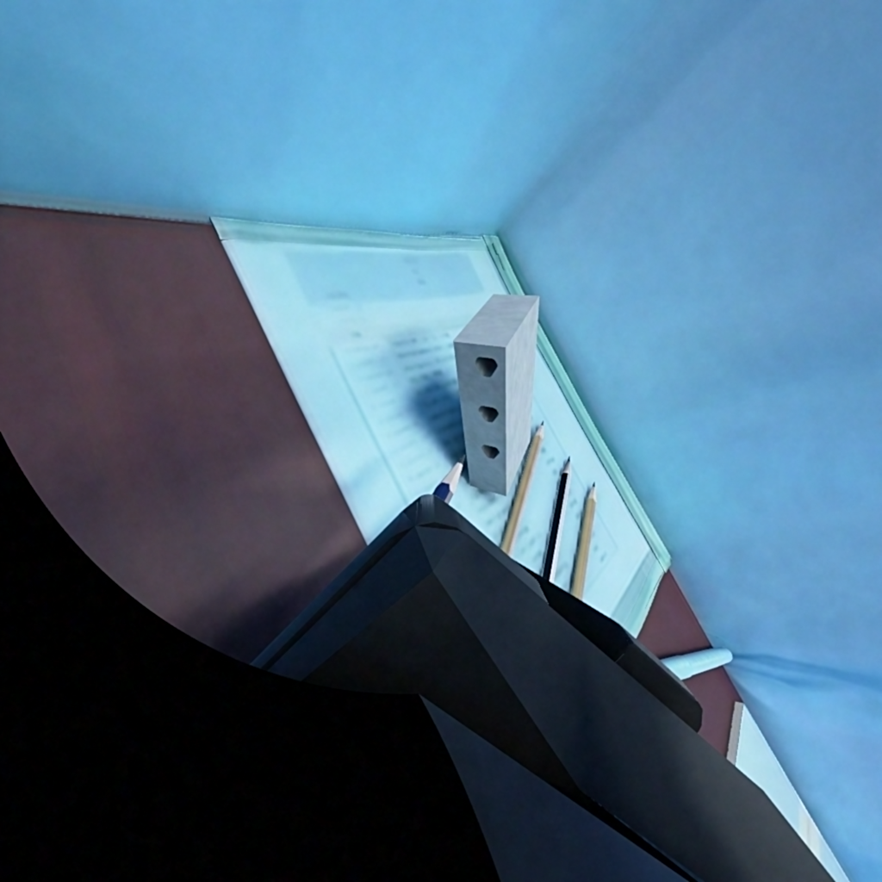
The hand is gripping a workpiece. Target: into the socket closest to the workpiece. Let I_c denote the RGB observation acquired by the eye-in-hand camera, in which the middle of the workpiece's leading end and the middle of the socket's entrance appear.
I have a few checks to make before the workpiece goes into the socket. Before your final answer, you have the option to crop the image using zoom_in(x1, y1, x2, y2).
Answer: zoom_in(380, 350, 560, 530)
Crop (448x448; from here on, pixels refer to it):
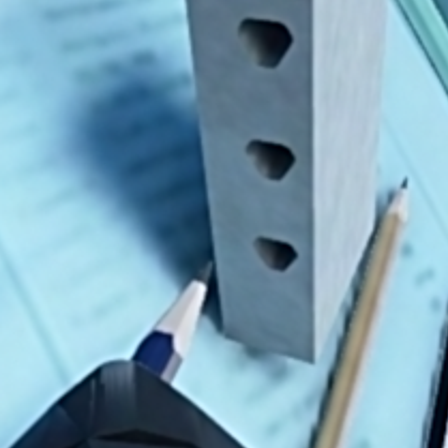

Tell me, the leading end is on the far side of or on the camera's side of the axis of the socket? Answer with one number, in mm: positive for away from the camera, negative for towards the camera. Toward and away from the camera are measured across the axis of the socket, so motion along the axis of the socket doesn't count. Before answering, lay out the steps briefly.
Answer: Leading end at [211, 261], socket at [270, 159]
Gap along the axis ≈ 28.7 mm
Pushed straight in, it lands at [273, 153]
Its miss has a component of 6.3 px towards the camera
Scale that way ≈ 3.96 px/mm
Offset = 6.3 / 3.96 = 1.6 mm
Final answer: -1.6

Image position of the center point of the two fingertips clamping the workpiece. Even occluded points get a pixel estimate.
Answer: [93, 441]

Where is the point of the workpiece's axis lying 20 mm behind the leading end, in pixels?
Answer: [162, 352]

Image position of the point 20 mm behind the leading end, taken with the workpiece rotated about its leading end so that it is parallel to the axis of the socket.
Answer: [157, 355]

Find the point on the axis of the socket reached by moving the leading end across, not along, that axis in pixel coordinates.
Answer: [208, 266]
